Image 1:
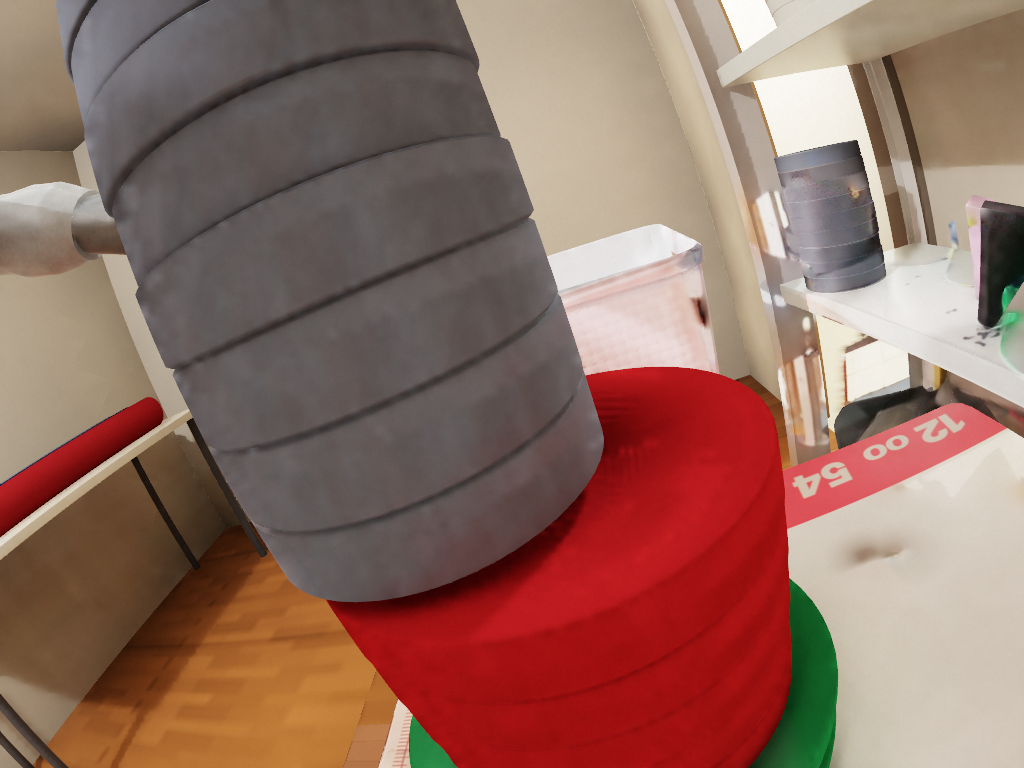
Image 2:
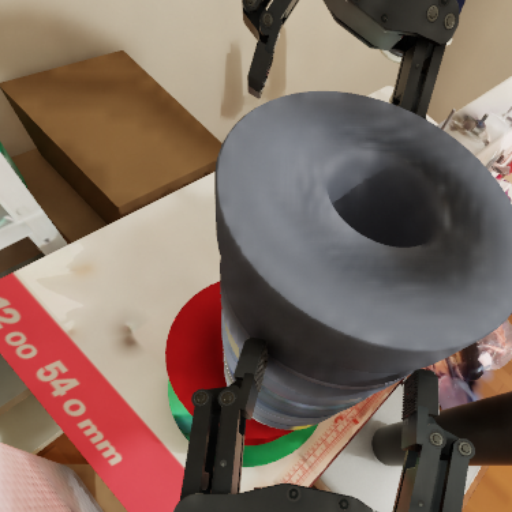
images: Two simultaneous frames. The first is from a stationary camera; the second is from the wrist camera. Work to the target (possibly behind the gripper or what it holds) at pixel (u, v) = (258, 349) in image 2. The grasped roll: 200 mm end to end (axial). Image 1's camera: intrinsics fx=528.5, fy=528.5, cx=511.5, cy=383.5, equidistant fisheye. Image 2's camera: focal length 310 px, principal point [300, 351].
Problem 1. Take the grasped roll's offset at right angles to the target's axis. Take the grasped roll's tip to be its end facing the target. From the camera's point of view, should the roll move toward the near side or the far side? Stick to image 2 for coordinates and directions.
Toward the far side.
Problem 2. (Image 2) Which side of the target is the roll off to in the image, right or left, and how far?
Right, 34.1 mm
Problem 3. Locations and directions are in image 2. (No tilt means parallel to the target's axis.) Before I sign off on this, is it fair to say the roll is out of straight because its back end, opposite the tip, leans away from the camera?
Yes
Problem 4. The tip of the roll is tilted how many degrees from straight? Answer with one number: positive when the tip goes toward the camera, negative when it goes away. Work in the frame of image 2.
+2°
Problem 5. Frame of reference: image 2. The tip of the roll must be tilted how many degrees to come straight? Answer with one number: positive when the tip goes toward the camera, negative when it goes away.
-2°
